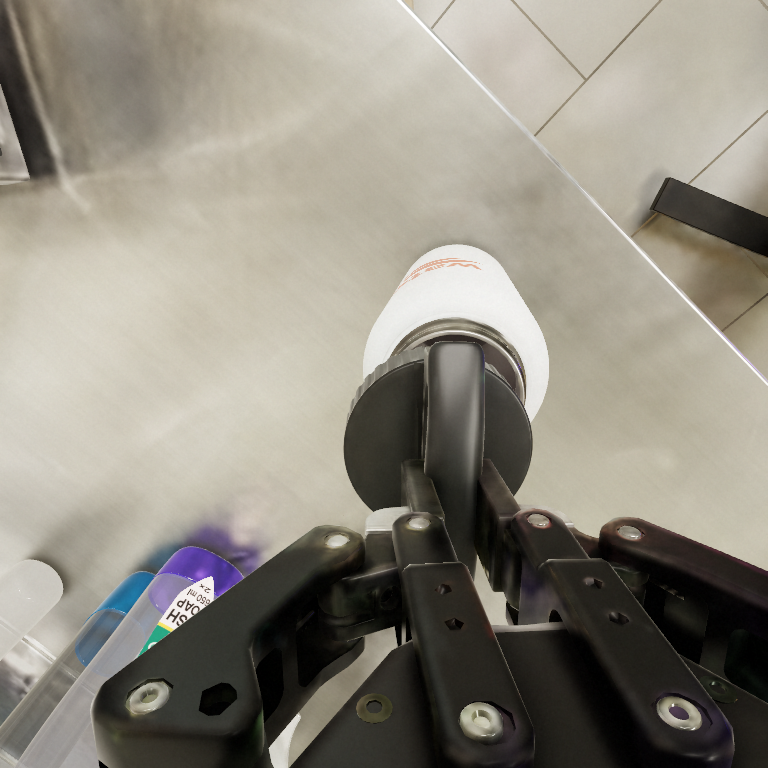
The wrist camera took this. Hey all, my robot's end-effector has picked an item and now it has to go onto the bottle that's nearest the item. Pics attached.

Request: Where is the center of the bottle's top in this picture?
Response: (453, 398)

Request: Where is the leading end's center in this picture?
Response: (433, 430)

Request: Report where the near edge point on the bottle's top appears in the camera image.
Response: (458, 329)

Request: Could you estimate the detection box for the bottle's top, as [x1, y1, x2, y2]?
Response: [383, 329, 524, 461]

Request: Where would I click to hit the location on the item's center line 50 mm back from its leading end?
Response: (448, 487)

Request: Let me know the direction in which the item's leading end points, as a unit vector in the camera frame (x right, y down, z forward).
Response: [-0.01, -0.27, 0.96]

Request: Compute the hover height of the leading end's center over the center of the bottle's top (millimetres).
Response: 21.8 mm

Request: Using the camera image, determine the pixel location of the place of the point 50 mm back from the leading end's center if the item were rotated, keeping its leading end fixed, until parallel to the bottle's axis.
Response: (426, 495)

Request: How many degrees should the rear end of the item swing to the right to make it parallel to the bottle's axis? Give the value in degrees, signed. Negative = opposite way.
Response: -7

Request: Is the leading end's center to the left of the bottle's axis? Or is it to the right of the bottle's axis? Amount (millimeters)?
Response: Left, 7.5 mm

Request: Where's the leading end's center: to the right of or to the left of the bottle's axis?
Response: Left

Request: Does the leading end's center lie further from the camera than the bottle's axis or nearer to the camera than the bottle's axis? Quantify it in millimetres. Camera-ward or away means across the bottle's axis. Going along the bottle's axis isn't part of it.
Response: Further, 6.1 mm

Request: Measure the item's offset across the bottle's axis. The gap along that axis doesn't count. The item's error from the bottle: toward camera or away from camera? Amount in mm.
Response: Away from camera, 6.1 mm.

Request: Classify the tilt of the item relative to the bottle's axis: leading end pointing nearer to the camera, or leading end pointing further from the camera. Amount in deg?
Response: Further, 3°

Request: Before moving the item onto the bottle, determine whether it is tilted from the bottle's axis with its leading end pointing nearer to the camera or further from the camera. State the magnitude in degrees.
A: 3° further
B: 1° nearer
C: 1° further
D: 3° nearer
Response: A
